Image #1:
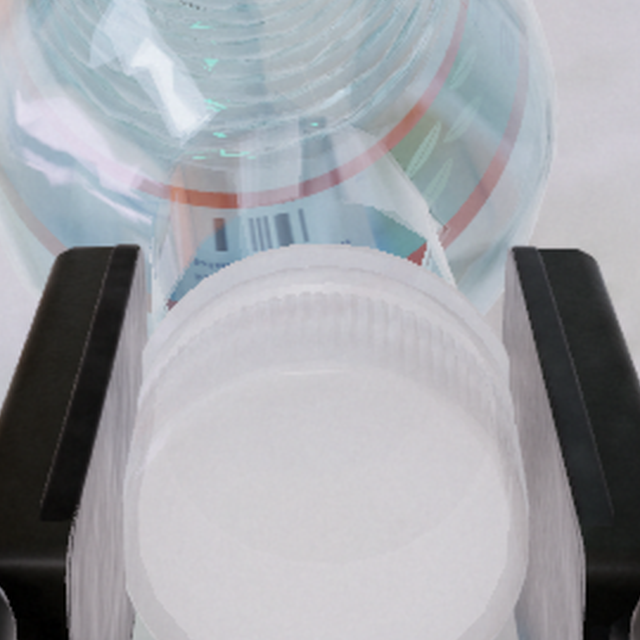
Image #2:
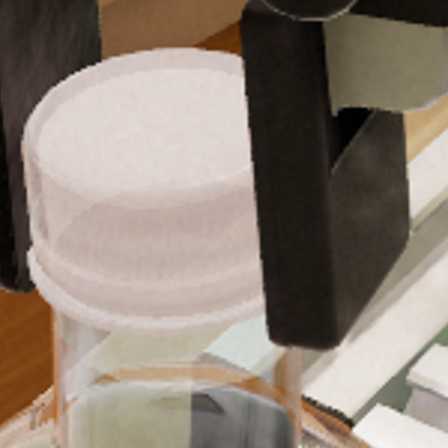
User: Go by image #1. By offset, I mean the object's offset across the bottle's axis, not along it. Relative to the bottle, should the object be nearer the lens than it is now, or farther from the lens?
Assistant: Nearer
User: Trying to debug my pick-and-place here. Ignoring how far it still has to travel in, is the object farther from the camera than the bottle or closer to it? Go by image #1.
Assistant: Farther
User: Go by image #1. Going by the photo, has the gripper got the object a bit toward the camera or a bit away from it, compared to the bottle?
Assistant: A bit away from the camera, 1.5 mm.
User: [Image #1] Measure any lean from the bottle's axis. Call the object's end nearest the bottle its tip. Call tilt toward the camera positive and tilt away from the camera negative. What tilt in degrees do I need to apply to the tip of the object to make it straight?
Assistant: +2°
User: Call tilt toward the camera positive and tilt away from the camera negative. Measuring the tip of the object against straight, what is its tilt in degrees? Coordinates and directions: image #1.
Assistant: -2°
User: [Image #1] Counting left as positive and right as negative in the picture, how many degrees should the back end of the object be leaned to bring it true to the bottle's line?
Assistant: -7°
